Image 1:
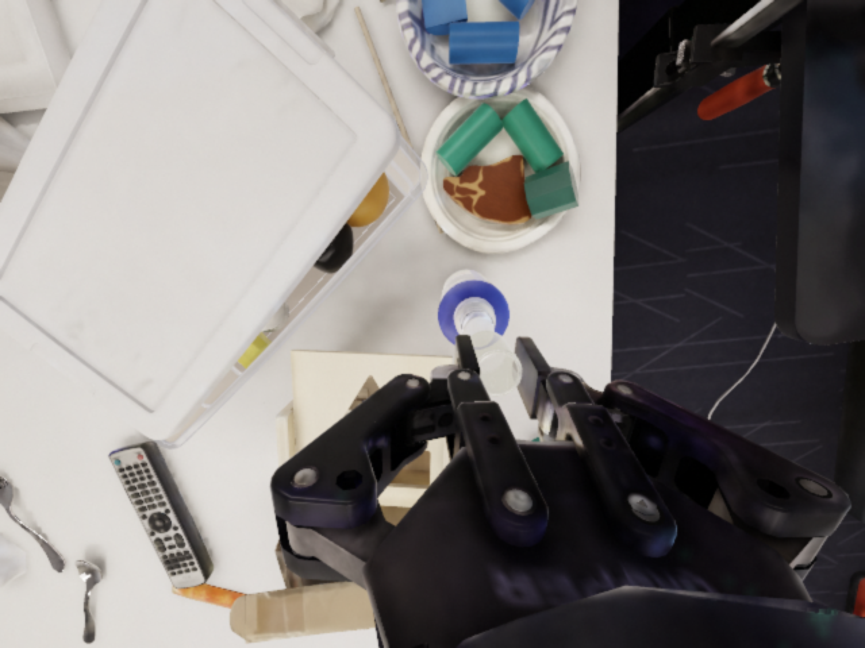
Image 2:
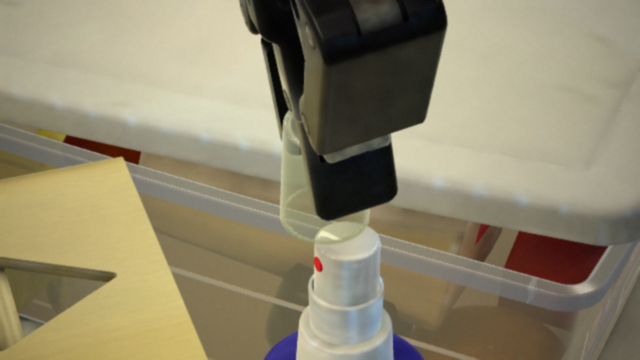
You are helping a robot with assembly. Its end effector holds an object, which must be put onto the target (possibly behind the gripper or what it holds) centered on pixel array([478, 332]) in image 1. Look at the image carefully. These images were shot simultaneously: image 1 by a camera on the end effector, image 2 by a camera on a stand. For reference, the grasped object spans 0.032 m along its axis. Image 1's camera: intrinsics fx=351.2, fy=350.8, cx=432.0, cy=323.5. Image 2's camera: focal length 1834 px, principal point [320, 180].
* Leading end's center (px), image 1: [485, 352]
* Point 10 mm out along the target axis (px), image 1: [480, 336]
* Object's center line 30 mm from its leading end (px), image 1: [496, 372]
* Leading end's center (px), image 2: [324, 215]
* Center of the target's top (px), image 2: [347, 239]
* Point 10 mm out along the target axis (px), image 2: [348, 210]
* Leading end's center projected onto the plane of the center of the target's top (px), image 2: [324, 251]
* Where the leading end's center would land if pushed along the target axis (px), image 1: [483, 345]
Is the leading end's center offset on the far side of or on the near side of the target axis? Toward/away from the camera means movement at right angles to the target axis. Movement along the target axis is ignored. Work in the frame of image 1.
Far side
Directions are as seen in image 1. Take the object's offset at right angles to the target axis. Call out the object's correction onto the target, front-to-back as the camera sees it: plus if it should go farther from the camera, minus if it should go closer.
-8.3 mm
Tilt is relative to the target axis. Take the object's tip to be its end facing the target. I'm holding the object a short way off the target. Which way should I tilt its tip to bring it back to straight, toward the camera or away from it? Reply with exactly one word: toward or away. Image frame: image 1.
away
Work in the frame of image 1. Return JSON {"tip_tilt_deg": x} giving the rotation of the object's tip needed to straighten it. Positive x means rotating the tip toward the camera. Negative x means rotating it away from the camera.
{"tip_tilt_deg": -2}
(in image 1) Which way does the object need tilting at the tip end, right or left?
Right
